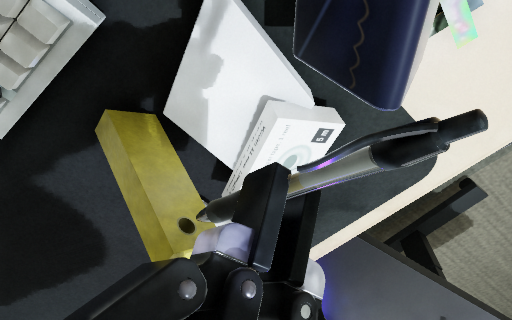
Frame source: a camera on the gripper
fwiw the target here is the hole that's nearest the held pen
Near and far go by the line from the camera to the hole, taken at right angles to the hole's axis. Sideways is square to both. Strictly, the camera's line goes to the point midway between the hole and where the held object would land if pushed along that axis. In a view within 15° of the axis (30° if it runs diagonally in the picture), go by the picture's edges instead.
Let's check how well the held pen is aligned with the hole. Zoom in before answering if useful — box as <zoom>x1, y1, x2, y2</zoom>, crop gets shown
<zoom>140, 170, 250, 280</zoom>
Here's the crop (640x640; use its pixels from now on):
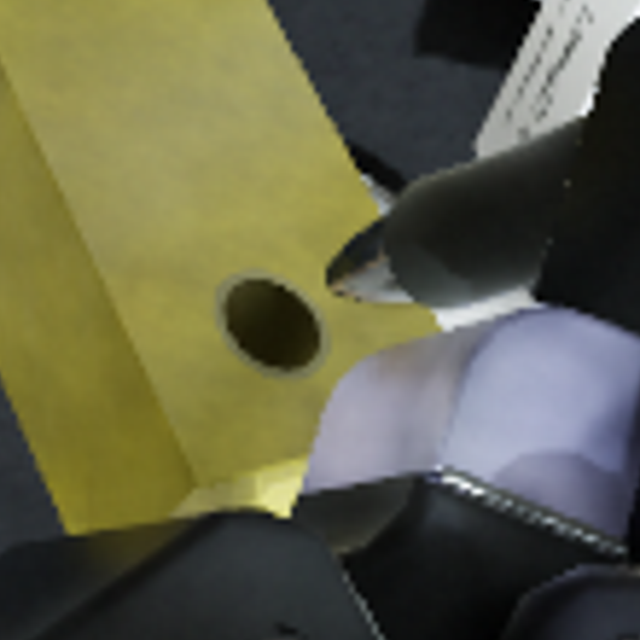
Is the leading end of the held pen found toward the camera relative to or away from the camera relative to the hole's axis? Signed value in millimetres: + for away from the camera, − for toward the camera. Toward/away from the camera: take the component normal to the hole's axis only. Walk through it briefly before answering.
Leading end at (343, 276), hole at (272, 324)
Gap along the axis ≈ 6.6 mm
Pushed straight in, it lands at (306, 318)
Its miss has a component of 26.4 px away from the camera
Scale that way ≈ 7.9 px/mm
Offset = 26.4 / 7.9 = 3.3 mm
So: 3.3
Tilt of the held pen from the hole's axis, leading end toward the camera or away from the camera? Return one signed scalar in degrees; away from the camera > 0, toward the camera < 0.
23
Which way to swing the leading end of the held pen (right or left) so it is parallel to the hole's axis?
Right
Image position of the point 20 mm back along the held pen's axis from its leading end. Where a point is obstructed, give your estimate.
(455, 238)
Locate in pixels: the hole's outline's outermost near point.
(246, 354)
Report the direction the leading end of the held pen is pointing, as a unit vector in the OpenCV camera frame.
[-0.58, 0.28, 0.77]
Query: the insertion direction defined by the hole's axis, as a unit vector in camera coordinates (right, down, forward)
[-0.58, 0.65, 0.49]
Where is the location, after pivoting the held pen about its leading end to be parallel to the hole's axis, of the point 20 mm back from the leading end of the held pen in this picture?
(461, 141)
